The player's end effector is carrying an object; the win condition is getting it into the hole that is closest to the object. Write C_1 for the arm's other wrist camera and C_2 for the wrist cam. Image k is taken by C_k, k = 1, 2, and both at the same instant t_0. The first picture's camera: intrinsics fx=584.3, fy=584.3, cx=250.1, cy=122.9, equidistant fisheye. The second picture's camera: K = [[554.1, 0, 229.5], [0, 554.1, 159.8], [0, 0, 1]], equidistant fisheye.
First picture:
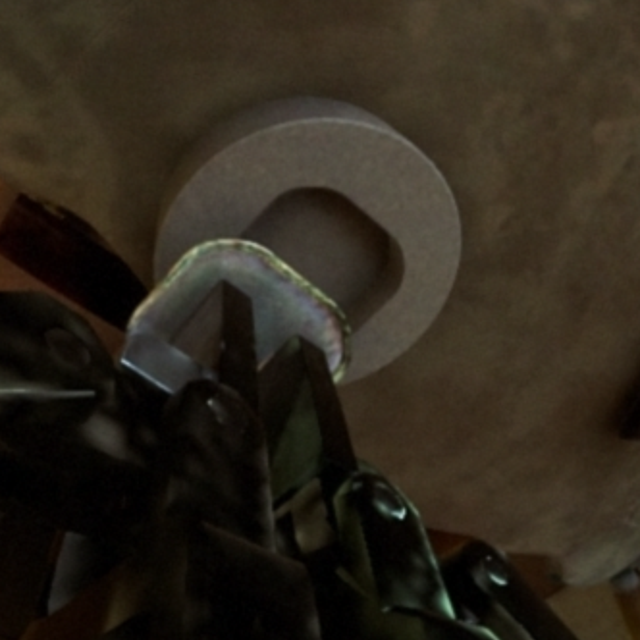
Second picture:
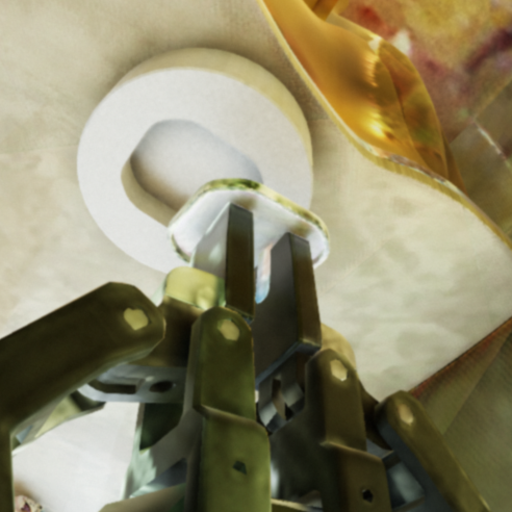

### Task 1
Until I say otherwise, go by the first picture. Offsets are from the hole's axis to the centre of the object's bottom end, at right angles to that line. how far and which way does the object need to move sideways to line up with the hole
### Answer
19.7 mm right
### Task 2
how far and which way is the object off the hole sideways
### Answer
19.7 mm left
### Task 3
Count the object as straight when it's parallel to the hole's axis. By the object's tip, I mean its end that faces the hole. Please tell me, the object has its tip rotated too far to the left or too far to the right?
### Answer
Too far to the left.
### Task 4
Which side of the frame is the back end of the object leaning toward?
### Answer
Right
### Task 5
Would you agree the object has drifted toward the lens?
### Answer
Yes
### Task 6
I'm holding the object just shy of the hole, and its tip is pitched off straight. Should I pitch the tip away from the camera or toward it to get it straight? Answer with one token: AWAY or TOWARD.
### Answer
TOWARD
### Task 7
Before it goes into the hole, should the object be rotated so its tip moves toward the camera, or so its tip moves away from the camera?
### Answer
It should be rotated so its tip moves toward the camera.
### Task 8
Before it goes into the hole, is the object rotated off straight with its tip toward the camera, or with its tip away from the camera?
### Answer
It's rotated with its tip away from the camera.
